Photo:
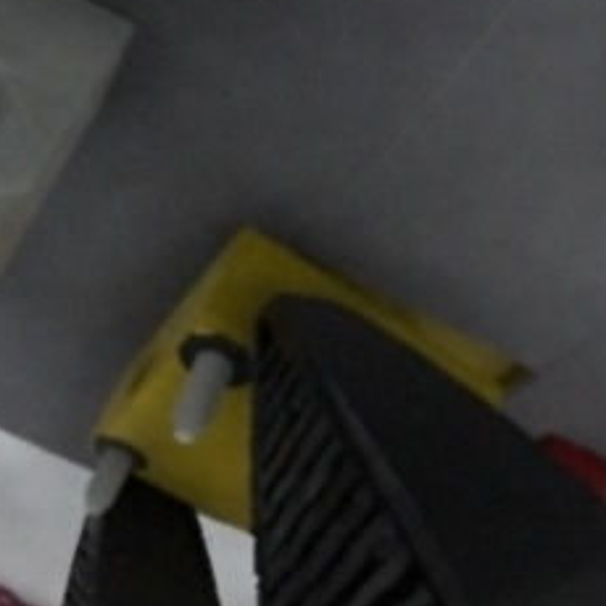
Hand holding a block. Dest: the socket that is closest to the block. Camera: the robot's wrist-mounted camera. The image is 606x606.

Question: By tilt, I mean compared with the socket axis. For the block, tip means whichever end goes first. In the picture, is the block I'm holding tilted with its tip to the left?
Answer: No
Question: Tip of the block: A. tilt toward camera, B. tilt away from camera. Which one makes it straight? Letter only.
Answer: A
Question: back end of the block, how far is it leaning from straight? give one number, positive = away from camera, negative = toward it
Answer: -2°
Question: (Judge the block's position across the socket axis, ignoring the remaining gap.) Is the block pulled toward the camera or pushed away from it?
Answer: pulled
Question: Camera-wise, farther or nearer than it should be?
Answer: Nearer
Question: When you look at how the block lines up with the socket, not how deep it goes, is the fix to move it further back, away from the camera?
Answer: Yes
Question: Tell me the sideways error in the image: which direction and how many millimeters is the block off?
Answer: Left, 8 mm
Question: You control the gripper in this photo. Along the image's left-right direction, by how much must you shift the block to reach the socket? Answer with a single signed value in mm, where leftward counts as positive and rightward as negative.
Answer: -8 mm
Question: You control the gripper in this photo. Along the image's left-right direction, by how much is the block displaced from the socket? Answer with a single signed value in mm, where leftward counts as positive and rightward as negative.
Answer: +8 mm
